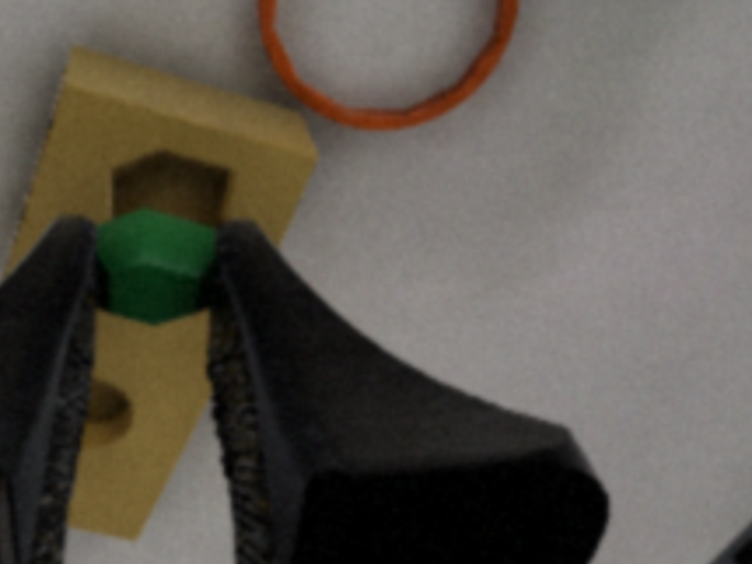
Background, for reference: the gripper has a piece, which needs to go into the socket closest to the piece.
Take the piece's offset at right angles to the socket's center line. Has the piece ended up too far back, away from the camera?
No
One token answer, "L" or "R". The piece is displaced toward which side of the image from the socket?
L
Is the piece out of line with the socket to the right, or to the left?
left
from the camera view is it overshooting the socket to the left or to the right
to the left
